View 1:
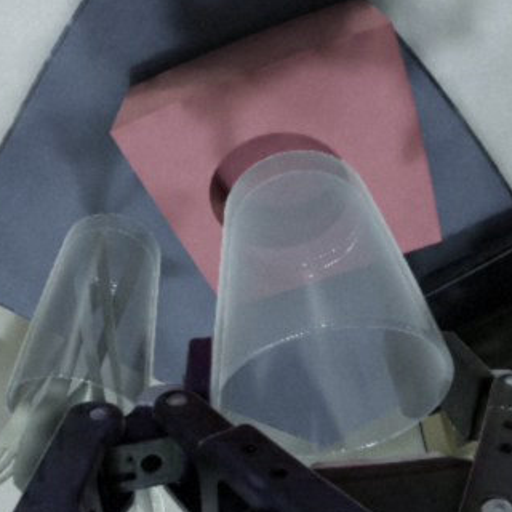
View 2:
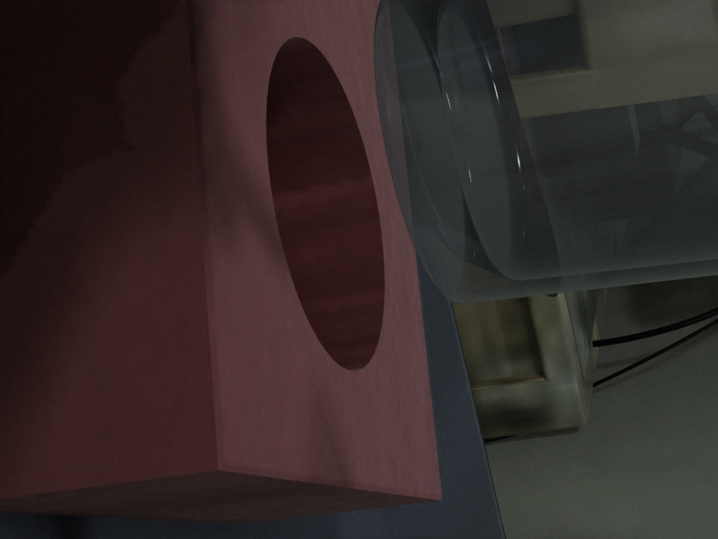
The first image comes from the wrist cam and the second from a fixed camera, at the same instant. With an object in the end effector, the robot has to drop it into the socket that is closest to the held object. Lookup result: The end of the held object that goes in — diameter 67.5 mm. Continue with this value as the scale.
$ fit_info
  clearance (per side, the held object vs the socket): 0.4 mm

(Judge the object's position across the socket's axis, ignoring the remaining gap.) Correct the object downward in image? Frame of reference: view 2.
Yes

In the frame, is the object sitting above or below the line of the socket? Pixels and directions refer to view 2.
Above
